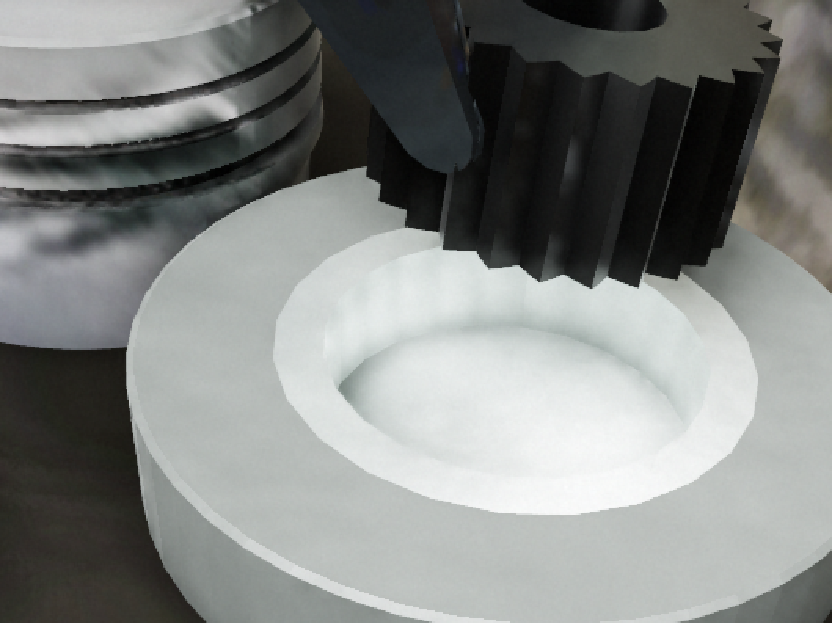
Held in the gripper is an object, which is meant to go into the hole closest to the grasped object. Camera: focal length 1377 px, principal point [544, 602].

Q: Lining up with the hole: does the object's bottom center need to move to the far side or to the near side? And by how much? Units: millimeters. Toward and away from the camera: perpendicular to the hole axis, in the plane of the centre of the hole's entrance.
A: 7.2 mm to the near side

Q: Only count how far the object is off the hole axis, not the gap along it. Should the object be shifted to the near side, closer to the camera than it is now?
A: Yes

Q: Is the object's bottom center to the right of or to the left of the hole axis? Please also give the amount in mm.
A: 1.1 mm right

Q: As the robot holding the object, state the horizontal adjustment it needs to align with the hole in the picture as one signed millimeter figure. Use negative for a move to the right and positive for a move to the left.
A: +1.1 mm

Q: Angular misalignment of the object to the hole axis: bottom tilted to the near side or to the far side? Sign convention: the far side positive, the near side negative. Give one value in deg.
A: -4

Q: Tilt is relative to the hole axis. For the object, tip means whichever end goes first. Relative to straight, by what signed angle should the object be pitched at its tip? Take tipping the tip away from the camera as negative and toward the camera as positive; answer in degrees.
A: -4°

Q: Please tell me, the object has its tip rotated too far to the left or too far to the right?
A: Too far to the left.

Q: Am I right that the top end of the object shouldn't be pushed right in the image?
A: Yes

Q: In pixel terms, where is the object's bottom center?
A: [548, 190]

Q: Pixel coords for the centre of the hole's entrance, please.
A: [519, 349]

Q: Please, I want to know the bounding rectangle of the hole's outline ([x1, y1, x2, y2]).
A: [323, 241, 710, 478]

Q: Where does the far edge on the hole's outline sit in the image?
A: [532, 244]

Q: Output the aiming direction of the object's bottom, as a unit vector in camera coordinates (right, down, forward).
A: [-0.19, 0.72, 0.67]

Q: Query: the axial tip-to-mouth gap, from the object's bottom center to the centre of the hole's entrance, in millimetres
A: 15.9

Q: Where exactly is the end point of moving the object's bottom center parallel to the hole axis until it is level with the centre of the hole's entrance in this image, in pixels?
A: [533, 313]

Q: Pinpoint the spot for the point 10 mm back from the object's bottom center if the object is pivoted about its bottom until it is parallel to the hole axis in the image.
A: [558, 102]
